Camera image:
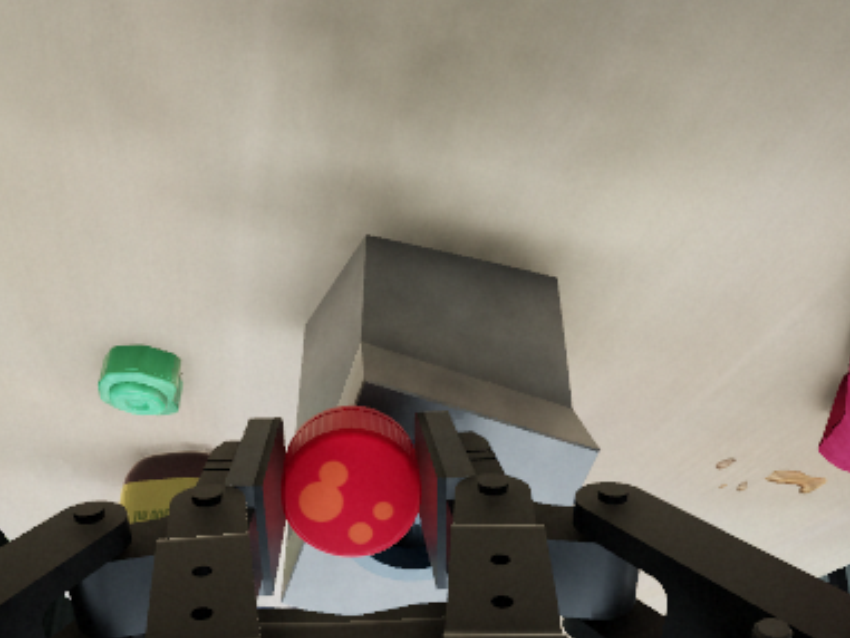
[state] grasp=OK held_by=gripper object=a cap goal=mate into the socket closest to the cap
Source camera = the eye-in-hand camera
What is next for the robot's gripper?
Swing the cap's back end 7 deg away from the camera, pivoting on its leading end. Move the cap 13.8 mm right and 16.9 mm away from the camera. Then slide it straight in.
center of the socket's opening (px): (417, 514)
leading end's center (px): (350, 468)
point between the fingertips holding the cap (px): (350, 469)
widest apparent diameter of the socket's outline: 138 px
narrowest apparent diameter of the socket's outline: 114 px
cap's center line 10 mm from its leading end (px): (351, 486)
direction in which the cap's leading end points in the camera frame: [-0.04, -0.21, 0.98]
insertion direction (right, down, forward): [-0.04, -0.33, 0.94]
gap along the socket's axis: 4.9 mm
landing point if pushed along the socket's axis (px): (350, 458)
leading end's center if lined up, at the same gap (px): (419, 525)
